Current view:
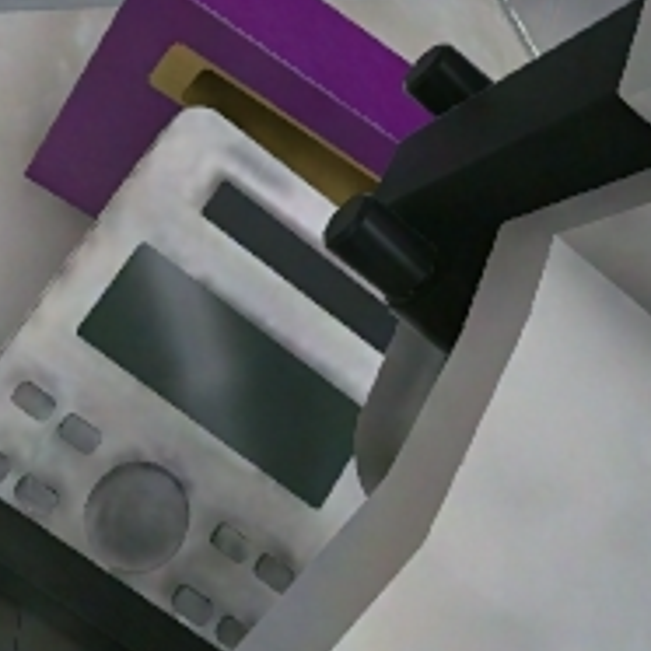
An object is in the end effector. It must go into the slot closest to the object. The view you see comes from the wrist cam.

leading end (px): (330, 211)
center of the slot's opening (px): (339, 181)
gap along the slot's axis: 8 mm
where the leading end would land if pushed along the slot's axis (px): (339, 182)
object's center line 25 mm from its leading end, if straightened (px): (300, 308)

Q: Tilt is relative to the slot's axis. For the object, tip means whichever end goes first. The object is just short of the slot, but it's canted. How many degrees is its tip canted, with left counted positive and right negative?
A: -16°

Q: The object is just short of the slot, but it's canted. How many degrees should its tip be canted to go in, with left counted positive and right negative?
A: +16°

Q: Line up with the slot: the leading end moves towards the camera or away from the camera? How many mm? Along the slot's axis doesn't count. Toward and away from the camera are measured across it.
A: 0 mm

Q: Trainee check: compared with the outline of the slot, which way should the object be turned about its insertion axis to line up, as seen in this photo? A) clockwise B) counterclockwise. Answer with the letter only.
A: A

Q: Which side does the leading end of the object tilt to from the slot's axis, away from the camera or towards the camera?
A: towards

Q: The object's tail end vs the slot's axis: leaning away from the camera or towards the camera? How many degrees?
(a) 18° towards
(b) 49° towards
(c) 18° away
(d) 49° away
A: c
